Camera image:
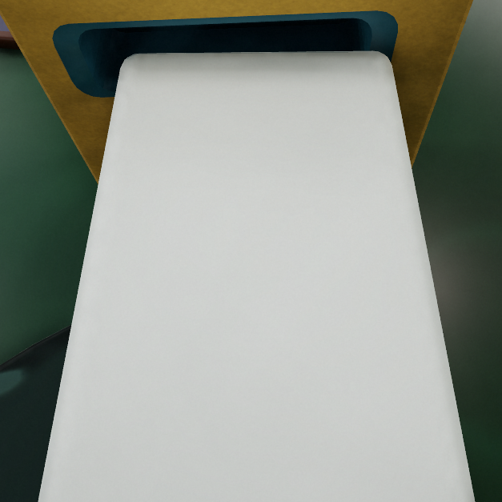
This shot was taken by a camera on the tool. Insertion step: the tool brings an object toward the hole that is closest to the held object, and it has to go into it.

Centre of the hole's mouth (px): (226, 58)
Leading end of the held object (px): (256, 71)
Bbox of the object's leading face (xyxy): [125, 46, 386, 94]
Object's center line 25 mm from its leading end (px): (255, 143)
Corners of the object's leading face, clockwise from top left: (125, 49), (386, 46), (376, 92), (137, 94)
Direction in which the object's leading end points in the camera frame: [0.00, -0.83, 0.55]
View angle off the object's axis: 43 deg
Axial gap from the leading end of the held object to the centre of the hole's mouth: 1 mm
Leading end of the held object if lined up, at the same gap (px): (226, 62)
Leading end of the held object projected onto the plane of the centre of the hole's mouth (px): (255, 67)
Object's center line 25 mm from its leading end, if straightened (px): (256, 148)

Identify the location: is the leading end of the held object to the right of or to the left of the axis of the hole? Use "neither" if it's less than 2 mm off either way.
Right

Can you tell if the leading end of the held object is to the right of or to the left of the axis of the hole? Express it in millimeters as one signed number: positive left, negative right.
-8

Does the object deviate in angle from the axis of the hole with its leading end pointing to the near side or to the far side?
Far side

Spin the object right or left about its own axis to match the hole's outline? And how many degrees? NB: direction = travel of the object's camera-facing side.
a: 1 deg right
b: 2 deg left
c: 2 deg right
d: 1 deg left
b

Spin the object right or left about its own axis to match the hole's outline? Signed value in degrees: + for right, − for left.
-2

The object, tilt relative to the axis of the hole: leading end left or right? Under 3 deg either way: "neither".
neither

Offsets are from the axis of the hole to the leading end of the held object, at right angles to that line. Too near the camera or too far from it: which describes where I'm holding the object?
Too far from it.

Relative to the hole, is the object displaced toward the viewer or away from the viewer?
Away from the viewer
